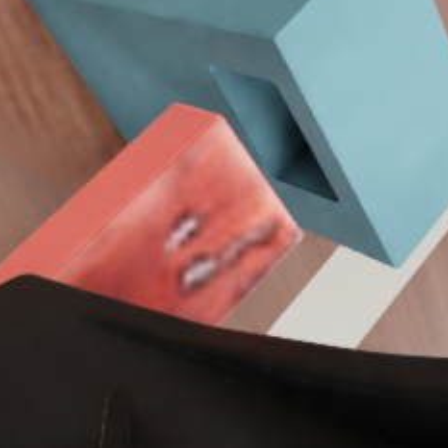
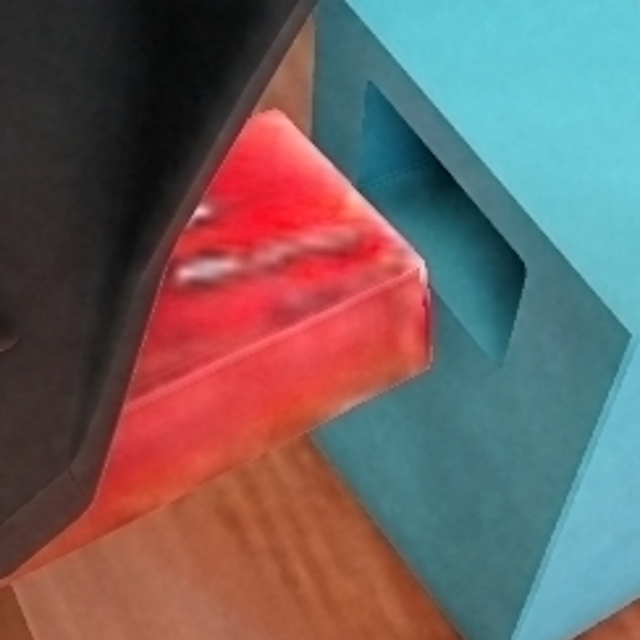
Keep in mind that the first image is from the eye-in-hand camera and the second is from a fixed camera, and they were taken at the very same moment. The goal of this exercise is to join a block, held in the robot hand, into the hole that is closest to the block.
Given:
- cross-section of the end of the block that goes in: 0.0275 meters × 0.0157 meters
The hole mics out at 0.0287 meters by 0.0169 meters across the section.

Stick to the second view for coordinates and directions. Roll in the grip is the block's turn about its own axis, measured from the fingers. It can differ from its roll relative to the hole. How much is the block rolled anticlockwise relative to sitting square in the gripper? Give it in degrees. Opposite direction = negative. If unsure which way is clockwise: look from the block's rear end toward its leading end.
11
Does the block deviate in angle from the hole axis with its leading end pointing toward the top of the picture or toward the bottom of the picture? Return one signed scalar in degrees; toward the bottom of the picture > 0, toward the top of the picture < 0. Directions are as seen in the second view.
-2
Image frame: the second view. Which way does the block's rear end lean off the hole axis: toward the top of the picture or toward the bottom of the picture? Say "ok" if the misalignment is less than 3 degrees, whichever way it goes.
ok
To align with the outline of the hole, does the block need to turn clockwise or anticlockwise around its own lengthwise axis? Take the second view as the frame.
Clockwise
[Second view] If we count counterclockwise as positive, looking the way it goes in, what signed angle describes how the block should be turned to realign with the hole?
-8°
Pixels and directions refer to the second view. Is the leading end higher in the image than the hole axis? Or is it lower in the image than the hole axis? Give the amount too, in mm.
Higher, 2 mm
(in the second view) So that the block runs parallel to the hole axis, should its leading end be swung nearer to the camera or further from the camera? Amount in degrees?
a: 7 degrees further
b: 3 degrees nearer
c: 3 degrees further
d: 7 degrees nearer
c
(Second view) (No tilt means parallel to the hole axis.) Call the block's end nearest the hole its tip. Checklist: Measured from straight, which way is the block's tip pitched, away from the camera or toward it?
The tip is pitched 3° toward the camera.
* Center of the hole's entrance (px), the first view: (274, 134)
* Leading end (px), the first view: (241, 166)
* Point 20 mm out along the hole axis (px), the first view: (197, 218)
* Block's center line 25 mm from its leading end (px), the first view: (133, 273)
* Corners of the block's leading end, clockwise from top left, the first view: (175, 98), (224, 111), (309, 236), (256, 213)
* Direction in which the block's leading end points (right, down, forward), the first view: [0.71, -0.65, 0.27]
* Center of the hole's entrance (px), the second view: (436, 227)
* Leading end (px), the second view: (359, 237)
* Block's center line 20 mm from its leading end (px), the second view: (186, 315)
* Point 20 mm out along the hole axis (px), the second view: (273, 293)
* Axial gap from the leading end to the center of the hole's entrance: 9 mm
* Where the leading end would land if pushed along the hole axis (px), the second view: (429, 209)
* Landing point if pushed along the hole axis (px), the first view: (275, 129)
